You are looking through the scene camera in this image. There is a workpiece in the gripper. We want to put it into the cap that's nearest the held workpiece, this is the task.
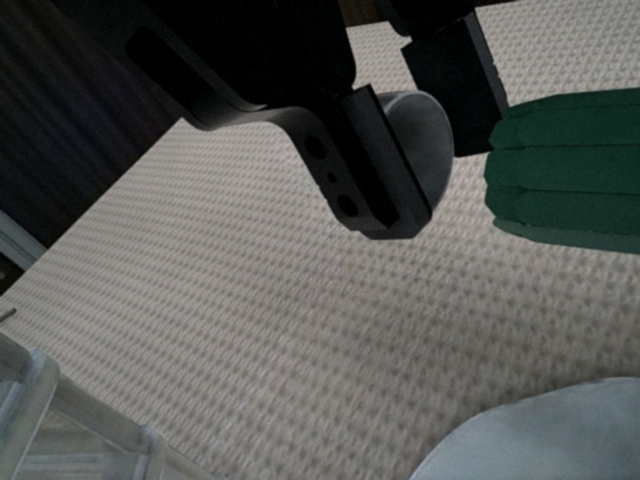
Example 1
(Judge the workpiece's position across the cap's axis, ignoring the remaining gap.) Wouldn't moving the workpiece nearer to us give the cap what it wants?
No

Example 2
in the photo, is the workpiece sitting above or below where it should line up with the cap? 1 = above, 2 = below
2

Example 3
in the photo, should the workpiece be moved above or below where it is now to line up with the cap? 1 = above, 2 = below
1

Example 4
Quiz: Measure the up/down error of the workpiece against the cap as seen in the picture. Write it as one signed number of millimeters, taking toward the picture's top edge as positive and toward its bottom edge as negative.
-1.1 mm

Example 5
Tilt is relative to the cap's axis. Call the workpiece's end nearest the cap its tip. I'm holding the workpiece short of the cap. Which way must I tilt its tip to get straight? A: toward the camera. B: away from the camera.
B

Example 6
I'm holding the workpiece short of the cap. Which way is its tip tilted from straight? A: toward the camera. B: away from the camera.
A

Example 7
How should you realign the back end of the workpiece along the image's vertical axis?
Tilt it down
